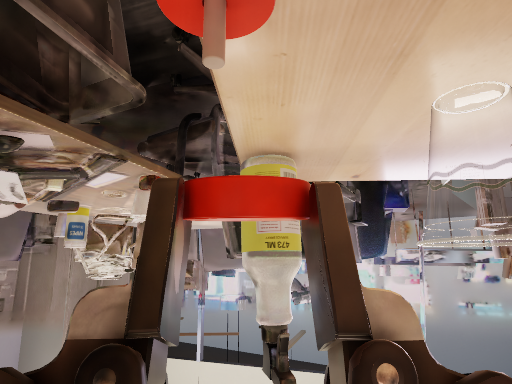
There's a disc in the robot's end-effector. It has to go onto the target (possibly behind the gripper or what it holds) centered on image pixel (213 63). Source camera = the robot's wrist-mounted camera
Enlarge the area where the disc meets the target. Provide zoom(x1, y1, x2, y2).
zoom(120, 30, 350, 260)
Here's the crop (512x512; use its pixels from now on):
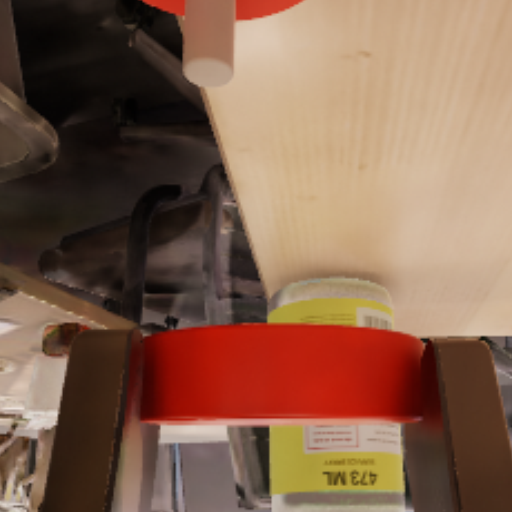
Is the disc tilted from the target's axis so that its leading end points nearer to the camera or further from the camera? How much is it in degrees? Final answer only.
6° nearer
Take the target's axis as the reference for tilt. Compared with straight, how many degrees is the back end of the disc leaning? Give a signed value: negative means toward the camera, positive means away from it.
+6°
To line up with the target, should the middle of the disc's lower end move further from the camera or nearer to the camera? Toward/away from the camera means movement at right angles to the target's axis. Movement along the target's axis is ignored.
Nearer
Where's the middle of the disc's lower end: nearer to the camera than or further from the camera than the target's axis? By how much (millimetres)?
3.9 mm further
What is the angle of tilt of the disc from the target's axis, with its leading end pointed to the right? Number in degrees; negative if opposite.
0
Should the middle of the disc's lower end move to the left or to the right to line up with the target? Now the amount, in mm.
9.9 mm left
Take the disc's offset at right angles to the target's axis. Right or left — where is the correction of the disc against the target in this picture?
Left
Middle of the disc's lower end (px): (280, 344)
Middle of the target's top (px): (208, 75)
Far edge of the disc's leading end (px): (274, 359)
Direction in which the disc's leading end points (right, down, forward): [0.00, -0.99, 0.10]
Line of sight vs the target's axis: 57°
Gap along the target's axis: 35.9 mm
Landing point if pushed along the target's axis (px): (281, 94)
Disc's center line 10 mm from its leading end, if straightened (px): (280, 420)
